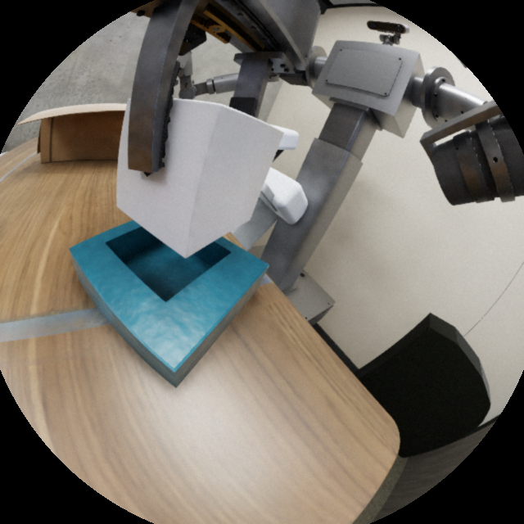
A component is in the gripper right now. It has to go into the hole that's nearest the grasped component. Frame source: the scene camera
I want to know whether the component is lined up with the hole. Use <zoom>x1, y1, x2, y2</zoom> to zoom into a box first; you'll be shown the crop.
<zoom>50, 60, 350, 360</zoom>
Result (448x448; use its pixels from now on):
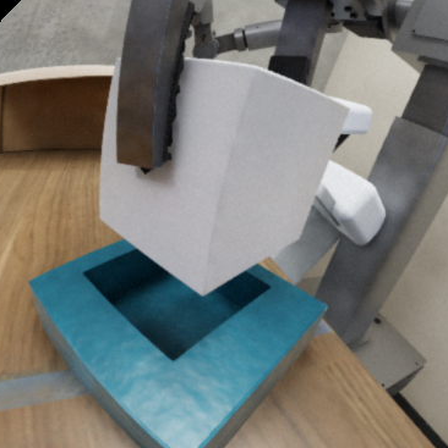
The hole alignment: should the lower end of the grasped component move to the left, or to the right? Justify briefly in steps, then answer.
Leading end at [201, 227], hole at [176, 279]
Gap along the axis ≈ 30.6 mm
Pushed straight in, it lands at [193, 283]
Its miss has a component of 17.0 px to the right
Scale that way ≈ 2.0 px/mm
Offset = 17.0 / 2.0 = 8.5 mm
=> Left
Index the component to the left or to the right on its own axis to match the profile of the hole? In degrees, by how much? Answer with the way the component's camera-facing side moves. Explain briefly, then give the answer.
Across its leading end, its midline runs from [157, 201] to [261, 262]
Matched to the hole, that would run from [157, 201] to [260, 262]
So it's rolled about 0°
=> 0°
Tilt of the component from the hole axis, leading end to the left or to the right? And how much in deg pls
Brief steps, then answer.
Leading end at [201, 227]
50 mm back along its center line: [228, 111]
If it were straight, that would be at [229, 111]
The difference has a component of 1.1 px to the left
At about 2.68 px/mm, that's 1.1 / 2.68 = 0.4 mm
Its upper end leans asin(0.4 / 50) = 0° that way
=> 0°
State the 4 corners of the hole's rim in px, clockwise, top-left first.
[82, 272], [182, 231], [271, 286], [173, 361]
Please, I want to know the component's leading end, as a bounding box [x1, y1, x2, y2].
[99, 190, 299, 298]
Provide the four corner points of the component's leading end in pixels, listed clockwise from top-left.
[99, 219], [202, 190], [299, 239], [202, 298]
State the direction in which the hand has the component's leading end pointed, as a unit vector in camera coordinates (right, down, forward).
[-0.34, 0.75, 0.57]
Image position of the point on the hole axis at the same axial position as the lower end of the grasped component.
[182, 222]
